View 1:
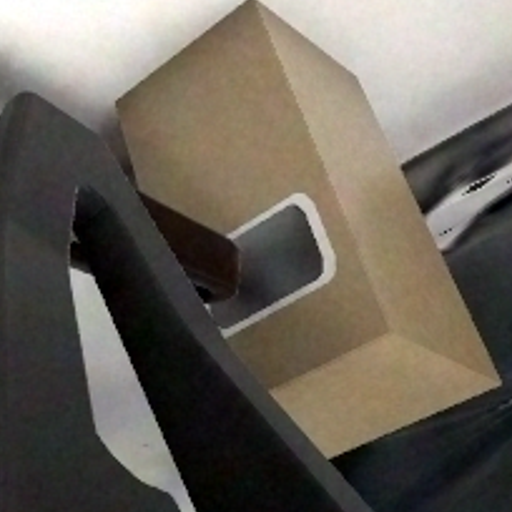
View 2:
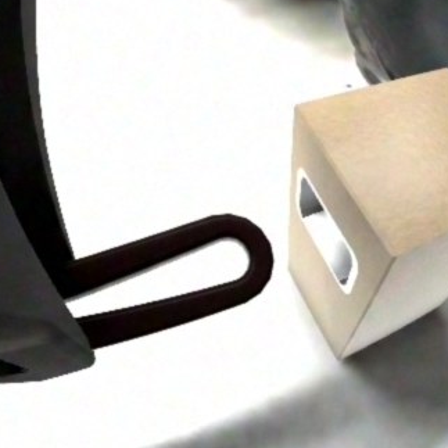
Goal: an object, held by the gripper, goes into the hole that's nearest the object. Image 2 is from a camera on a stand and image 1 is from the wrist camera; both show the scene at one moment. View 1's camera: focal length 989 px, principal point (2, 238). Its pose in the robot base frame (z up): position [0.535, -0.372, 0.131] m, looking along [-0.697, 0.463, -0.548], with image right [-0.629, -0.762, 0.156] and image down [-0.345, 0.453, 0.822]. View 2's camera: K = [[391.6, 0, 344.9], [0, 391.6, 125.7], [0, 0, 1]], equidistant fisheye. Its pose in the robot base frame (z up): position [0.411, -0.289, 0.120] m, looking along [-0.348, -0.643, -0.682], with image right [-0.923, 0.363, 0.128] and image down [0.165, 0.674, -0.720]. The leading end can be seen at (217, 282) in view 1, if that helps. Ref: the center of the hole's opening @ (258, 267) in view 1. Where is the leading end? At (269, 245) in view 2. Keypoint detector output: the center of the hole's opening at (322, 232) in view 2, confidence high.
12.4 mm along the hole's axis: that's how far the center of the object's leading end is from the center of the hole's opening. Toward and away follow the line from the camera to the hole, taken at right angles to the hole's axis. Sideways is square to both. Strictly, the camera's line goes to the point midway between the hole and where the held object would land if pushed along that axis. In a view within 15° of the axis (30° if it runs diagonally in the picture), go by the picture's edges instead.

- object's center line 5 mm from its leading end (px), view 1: (197, 273)
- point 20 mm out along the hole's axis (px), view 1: (185, 233)
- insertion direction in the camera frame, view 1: [0.72, 0.28, 0.63]
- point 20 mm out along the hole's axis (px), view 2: (230, 265)
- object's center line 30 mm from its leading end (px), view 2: (116, 296)
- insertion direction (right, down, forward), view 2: [0.87, -0.25, 0.43]
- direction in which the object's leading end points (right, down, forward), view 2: [0.87, -0.27, 0.42]
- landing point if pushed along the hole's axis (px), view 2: (328, 222)
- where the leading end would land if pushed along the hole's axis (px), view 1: (261, 301)
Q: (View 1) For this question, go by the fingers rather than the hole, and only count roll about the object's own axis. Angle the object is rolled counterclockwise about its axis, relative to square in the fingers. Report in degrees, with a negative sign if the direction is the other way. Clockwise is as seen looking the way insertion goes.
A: -22
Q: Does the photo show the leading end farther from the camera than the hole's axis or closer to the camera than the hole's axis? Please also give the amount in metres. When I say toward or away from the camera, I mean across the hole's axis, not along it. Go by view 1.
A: closer, 0.0034 m
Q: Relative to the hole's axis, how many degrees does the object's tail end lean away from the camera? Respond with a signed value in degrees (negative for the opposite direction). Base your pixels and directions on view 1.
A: 1
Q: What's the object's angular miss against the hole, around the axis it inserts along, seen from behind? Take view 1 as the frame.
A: 24 degrees clockwise
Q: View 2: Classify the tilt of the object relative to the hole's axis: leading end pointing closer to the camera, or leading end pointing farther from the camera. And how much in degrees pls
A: closer, 1 deg
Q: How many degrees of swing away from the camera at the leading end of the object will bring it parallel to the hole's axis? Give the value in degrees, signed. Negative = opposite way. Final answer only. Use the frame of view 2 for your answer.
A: 1
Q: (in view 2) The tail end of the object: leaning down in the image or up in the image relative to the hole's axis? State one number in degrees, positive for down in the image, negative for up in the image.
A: 1
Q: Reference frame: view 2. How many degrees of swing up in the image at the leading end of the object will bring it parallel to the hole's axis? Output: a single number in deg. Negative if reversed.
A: -1
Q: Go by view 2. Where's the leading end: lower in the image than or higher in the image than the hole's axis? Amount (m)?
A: higher, 0.0013 m
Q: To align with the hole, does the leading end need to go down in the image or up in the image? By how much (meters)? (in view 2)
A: down, 0.0013 m
